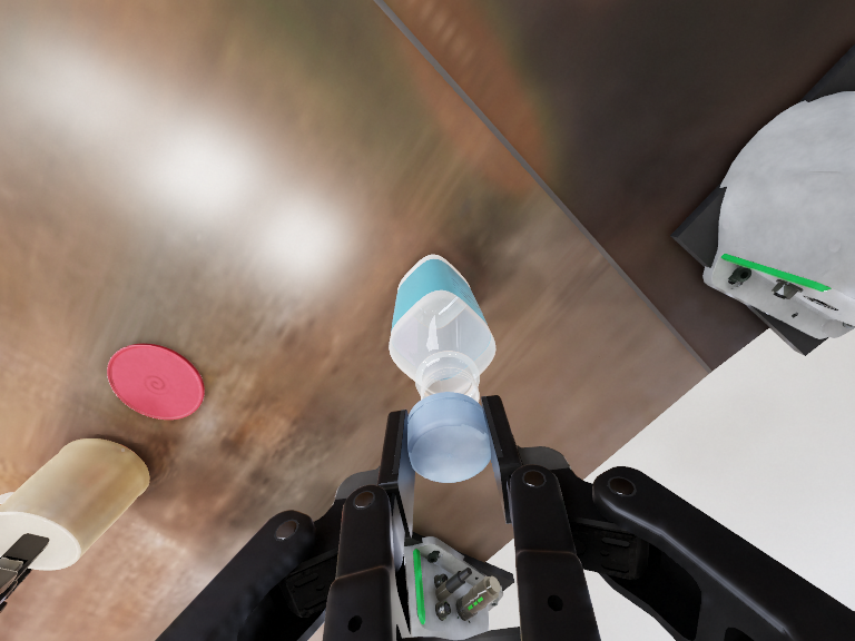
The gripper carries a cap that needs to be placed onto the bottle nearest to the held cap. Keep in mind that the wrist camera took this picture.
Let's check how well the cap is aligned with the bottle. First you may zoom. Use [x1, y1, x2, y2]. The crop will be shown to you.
[340, 300, 520, 480]
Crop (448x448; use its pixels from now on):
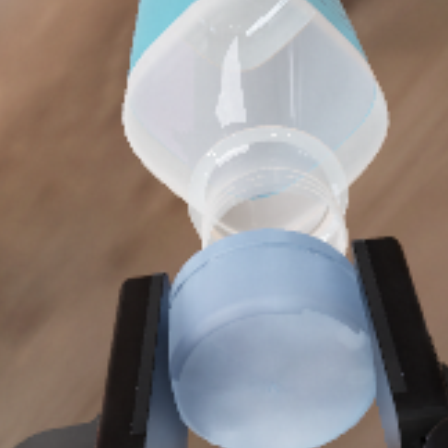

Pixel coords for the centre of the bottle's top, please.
(275, 248)

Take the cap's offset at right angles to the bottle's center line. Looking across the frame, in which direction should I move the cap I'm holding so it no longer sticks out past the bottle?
To the right.

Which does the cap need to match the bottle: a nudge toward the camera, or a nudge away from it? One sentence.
It needs a nudge away from the camera.

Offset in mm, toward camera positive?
6.2 mm

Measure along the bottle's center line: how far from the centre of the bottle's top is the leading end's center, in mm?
22.0 mm

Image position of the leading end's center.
(266, 306)

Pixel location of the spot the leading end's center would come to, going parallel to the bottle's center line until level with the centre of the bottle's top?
(255, 222)

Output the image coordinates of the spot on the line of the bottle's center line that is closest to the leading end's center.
(288, 334)

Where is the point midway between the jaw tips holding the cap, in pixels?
(266, 308)
